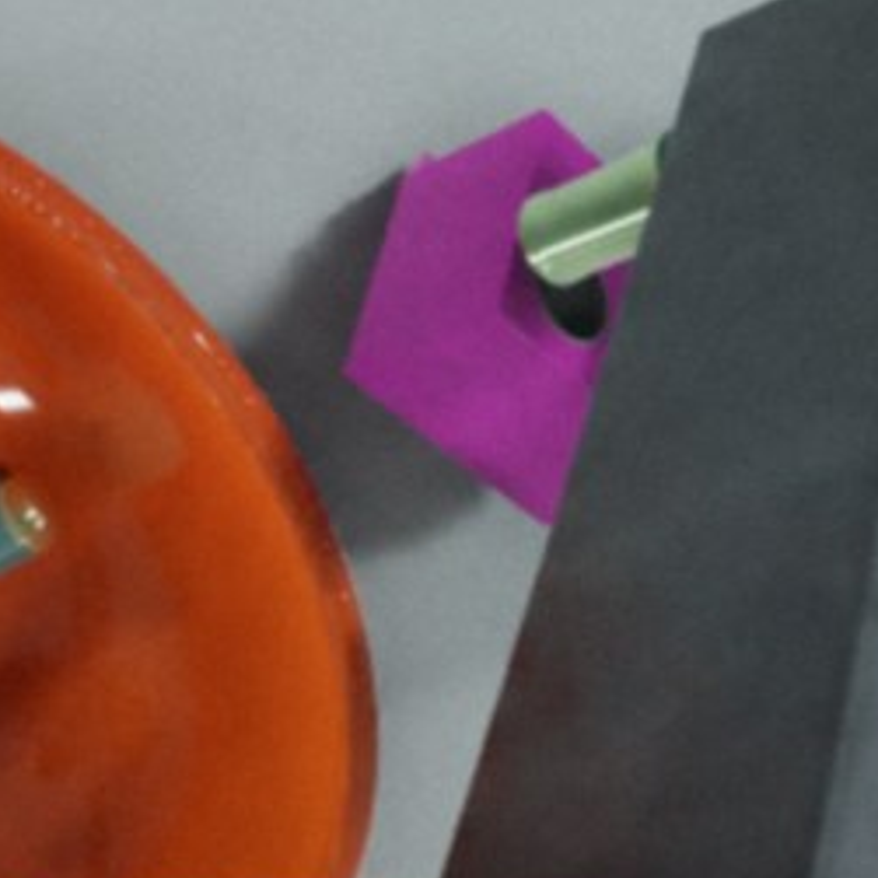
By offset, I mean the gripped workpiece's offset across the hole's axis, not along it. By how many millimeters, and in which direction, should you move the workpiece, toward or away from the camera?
8 mm away from the camera
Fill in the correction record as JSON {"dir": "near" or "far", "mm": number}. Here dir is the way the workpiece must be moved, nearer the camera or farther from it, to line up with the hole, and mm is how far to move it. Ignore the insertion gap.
{"dir": "far", "mm": 8}
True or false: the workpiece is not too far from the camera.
True
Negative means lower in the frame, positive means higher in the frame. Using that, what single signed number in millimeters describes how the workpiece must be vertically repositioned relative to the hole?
-6 mm
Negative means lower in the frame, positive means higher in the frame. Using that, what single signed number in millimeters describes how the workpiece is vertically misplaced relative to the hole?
+6 mm
